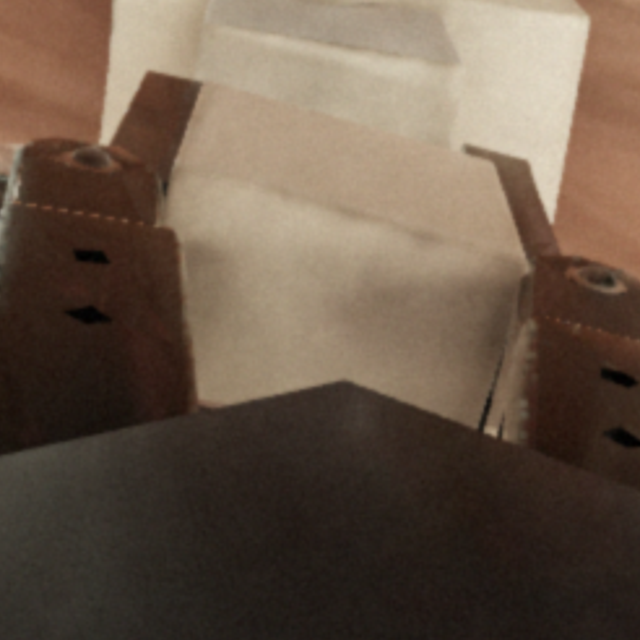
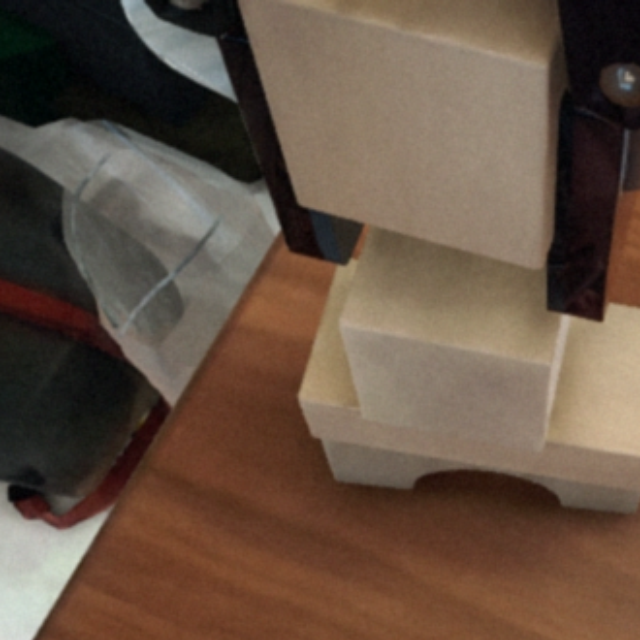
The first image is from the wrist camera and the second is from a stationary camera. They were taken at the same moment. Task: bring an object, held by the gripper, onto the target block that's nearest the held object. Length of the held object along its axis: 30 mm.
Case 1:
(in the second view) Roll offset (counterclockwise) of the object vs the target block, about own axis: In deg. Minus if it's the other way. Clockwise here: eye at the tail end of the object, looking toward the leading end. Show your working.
Across its leading end, its midline runs from (342, 117) to (576, 179)
Matched to the target block, that would run from (338, 126) to (579, 169)
So it's rolled about 6° clockwise
=> -6

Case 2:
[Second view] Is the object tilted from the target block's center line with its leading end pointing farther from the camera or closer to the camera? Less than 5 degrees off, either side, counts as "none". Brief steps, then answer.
If it were straight, the object would be seen about 42° from end-on
It's seen about 43° from end-on
Its tail end leans 43 - 42 = 1° farther from the camera, so its leading end points closer to the camera
=> none

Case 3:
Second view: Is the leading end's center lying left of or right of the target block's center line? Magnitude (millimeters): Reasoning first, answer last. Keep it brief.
Leading end at (458, 148), target block at (467, 256)
Gap along the axis ≈ 23.4 mm
Pushed straight on, it lands at (463, 264)
Its miss has a component of 4.5 px left
Scale that way ≈ 7.21 px/mm
Offset = 4.5 / 7.21 = 0.6 mm
=> Left, 0.6 mm

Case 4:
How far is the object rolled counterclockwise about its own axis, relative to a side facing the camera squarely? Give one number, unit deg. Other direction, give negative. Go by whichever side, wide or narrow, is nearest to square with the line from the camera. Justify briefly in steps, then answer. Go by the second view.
Across its leading end, its midline runs from (342, 117) to (576, 179)
Square to the camera, that would run from (333, 153) to (580, 143)
So it's rolled about 22° clockwise
=> -22

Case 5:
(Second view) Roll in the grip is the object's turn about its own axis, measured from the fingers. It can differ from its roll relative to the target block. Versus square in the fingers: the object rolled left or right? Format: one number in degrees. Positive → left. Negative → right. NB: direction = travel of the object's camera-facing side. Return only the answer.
3

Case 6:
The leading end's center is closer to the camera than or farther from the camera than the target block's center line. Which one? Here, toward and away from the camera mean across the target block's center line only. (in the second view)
Closer

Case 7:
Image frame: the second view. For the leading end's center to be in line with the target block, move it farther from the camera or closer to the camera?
Farther

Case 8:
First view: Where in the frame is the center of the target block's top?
(313, 171)

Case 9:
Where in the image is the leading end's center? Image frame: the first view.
(310, 257)

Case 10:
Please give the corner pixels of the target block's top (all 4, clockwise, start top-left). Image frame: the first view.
(201, 20), (469, 65), (419, 315), (160, 274)

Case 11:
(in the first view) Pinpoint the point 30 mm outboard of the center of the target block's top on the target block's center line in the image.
(316, 266)

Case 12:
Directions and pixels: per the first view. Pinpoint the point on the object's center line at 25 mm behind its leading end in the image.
(305, 356)

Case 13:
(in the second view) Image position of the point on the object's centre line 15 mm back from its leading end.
(451, 46)

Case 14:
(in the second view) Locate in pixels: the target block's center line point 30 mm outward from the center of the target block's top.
(462, 97)

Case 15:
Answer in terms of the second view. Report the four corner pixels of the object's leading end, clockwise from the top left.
(385, 35), (608, 93), (541, 274), (295, 207)

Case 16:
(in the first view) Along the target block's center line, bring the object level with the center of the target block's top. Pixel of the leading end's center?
(308, 184)
